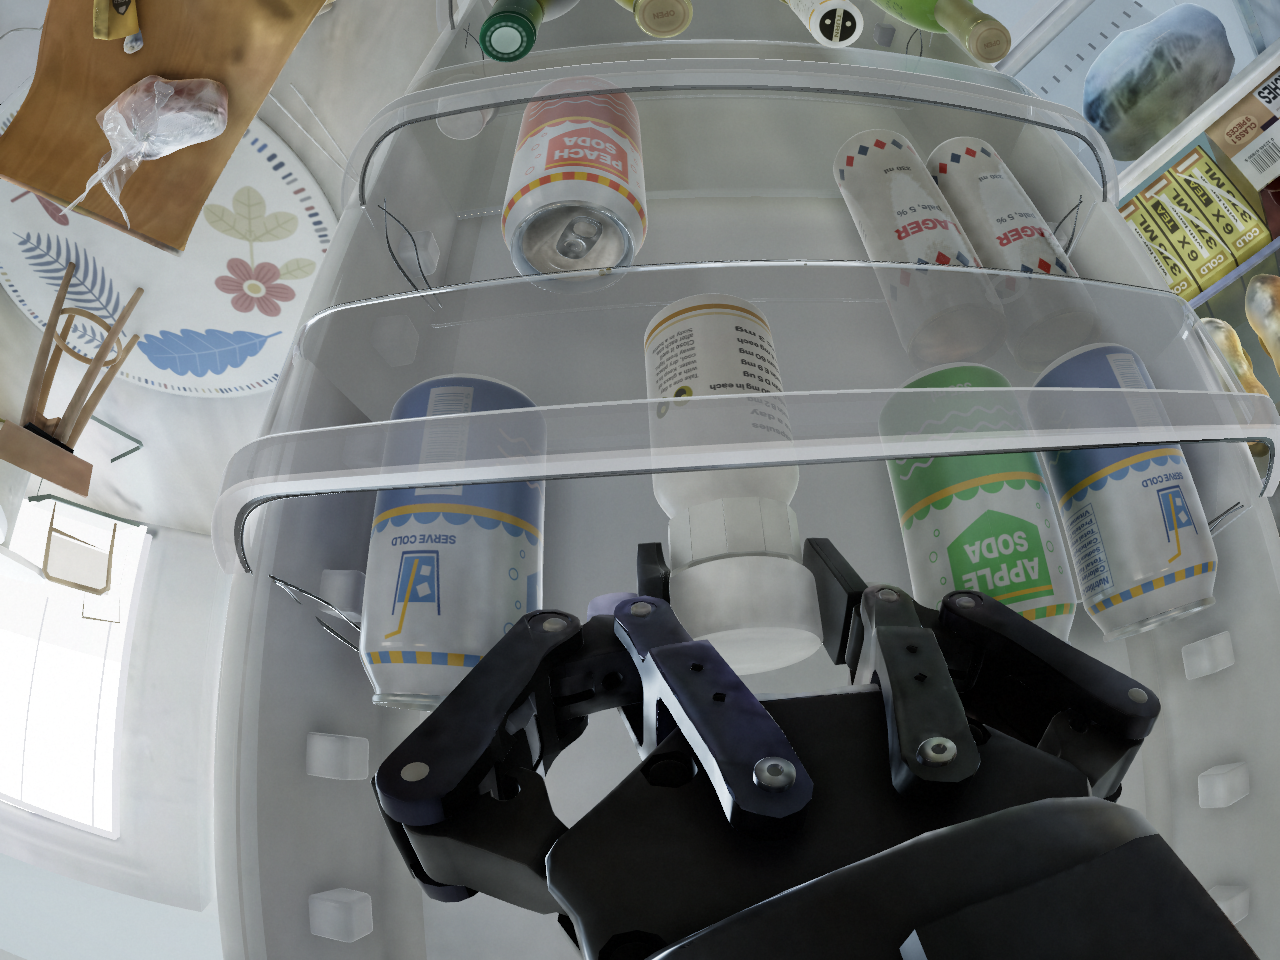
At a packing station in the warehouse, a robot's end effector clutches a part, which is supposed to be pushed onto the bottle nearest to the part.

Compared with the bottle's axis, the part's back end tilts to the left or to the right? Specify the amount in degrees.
1° right

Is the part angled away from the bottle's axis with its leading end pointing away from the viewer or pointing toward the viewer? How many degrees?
10° away

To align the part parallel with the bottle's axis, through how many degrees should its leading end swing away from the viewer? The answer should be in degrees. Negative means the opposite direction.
-10
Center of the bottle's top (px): (736, 572)
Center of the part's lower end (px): (736, 591)
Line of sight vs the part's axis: 67°
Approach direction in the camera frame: [-0.04, -0.90, 0.42]
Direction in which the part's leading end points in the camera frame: [-0.02, -0.82, 0.57]
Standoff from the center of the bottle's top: 5.7 mm
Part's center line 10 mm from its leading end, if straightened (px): (739, 626)
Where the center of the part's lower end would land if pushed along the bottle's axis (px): (735, 572)
